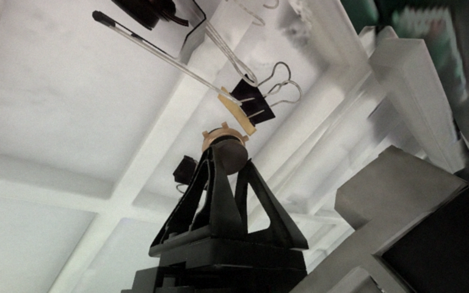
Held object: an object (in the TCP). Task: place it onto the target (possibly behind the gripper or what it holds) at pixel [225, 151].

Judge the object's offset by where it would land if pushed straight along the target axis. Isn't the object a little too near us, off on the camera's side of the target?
Yes
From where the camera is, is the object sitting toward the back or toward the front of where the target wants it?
front
